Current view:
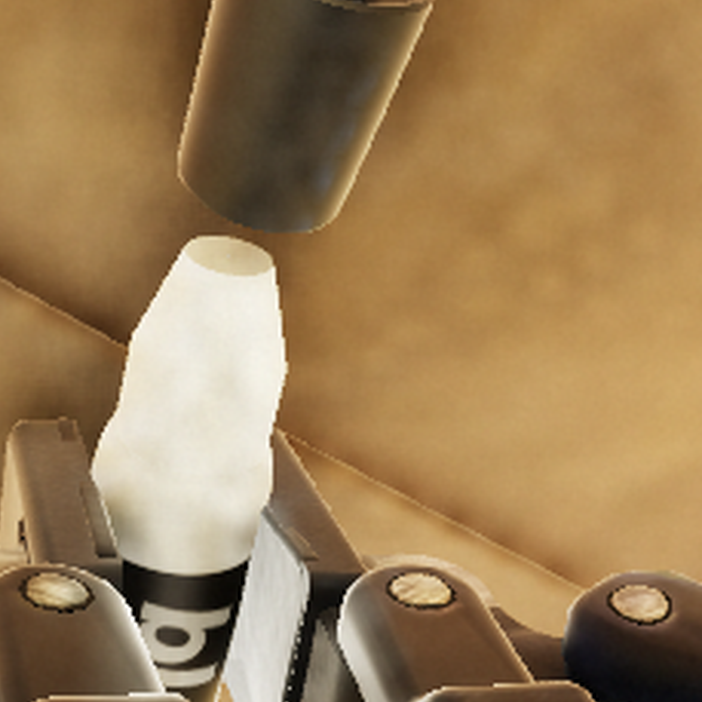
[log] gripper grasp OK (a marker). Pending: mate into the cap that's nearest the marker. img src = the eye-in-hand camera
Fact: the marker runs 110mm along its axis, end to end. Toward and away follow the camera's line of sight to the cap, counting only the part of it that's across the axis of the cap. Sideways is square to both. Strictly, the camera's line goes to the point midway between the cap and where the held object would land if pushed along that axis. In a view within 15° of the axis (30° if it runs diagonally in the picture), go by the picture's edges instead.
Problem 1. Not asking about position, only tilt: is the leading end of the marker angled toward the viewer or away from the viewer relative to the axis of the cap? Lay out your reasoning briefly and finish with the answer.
Leading end at (229, 255)
30 mm back along its center line: (169, 532)
If it were straight, that would be at (140, 497)
The difference has a component of 28.1 px toward the viewer
At about 6.79 px/mm, that's 28.1 / 6.79 = 4.1 mm
Its rear end leans asin(4.1 / 30) = 8° that way, so its leading end points away from the viewer
So: Away
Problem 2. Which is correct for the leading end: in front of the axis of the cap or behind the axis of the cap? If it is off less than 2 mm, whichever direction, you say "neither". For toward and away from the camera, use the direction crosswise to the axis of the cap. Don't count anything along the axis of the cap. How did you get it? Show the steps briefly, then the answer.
Leading end at (229, 255), cap at (258, 183)
Gap along the axis ≈ 5.1 mm
Pushed straight in, it lands at (245, 209)
Its miss has a component of 28.7 px toward the viewer
Scale that way ≈ 5.69 px/mm
Offset = 28.7 / 5.69 = 5.0 mm
So: In front
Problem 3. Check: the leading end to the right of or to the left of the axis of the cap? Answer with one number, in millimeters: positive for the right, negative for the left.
-0.4
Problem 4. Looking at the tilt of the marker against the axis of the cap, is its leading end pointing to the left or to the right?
Left
